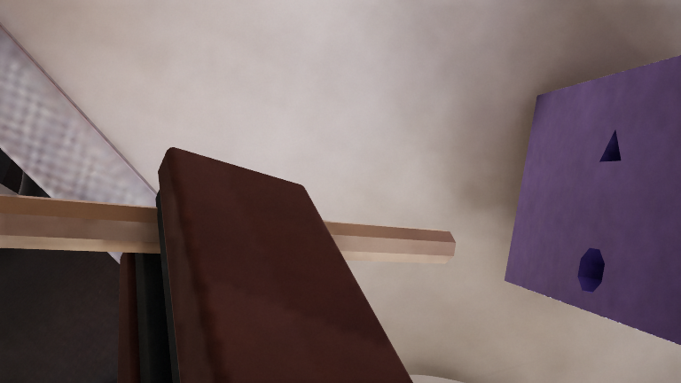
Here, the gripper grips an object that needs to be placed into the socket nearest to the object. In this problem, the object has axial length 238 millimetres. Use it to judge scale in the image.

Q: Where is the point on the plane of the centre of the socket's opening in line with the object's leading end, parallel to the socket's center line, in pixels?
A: [571, 269]
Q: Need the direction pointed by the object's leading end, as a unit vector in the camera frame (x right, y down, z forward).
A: [0.74, 0.09, 0.67]
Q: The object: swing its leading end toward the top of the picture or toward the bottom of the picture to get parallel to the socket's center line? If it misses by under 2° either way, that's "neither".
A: Down
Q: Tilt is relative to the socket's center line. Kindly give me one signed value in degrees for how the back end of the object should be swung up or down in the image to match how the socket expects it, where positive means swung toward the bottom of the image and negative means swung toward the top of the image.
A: -4°
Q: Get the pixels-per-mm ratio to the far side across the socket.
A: 3.0
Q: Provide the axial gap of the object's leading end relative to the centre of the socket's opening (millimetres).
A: 27.6
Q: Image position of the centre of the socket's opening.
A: [590, 270]
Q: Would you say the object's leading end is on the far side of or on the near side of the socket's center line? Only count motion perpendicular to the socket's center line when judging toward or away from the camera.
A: Far side
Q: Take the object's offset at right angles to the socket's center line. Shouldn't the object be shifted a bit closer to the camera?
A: Yes
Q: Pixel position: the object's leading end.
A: [442, 246]
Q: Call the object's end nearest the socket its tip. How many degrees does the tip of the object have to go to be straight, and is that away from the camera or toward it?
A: 32°, toward the camera
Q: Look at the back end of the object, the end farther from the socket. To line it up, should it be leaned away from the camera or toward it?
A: Away
